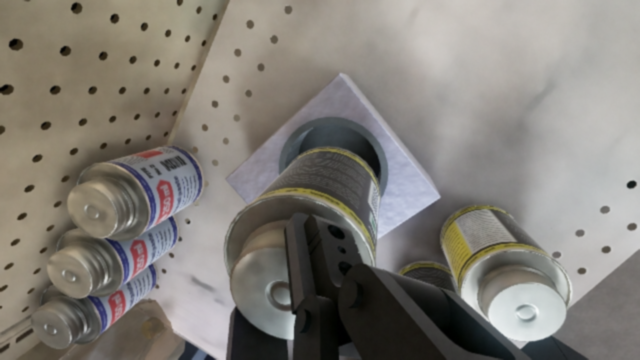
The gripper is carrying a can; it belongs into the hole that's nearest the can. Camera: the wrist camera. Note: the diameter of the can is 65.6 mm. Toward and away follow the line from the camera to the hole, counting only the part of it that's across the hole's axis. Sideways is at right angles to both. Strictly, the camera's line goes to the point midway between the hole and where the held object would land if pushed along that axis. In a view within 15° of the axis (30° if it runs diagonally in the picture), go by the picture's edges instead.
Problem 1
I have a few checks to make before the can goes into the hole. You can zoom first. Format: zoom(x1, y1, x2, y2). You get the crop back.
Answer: zoom(170, 10, 490, 330)
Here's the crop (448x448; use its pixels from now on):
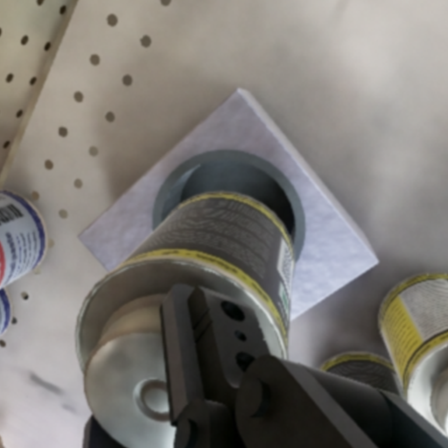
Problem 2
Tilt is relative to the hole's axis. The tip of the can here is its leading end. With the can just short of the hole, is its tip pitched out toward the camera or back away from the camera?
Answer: Out toward the camera
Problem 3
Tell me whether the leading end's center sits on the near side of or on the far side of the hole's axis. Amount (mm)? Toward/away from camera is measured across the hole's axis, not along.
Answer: 4.5 mm to the far side
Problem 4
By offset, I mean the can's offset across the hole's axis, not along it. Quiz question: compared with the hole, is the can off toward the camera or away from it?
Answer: Away from it
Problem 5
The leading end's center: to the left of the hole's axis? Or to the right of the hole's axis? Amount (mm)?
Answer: 6.2 mm right
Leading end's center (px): (223, 259)
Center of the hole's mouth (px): (226, 228)
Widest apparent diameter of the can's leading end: 141 px
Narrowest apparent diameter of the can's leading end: 128 px
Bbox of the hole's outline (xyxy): [161, 160, 295, 291]
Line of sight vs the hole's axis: 18°
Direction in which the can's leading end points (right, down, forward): [0.21, -0.33, 0.92]
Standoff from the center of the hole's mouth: 29.9 mm
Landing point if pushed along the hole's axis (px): (232, 240)
